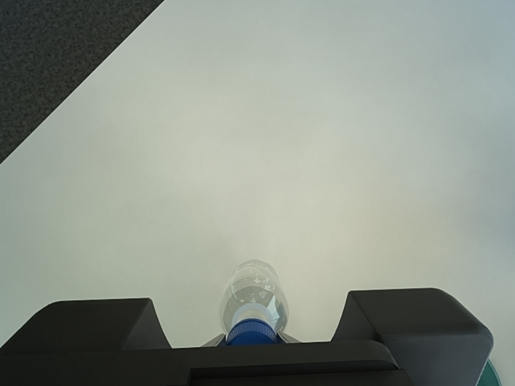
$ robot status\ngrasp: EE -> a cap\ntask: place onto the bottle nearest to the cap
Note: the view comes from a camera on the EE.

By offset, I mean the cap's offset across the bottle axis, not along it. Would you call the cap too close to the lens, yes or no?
Yes

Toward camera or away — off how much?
6.2 mm toward the camera.
